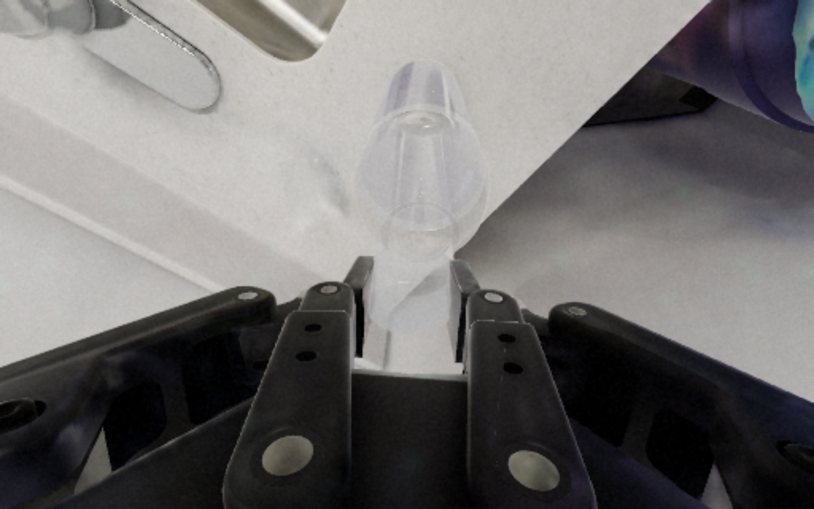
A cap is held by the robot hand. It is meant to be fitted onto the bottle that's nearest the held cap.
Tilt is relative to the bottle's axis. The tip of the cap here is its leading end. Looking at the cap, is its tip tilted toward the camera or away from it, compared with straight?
toward
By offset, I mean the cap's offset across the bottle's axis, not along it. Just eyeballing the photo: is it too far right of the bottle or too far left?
It's too far left.
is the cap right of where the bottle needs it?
no
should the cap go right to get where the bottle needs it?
yes
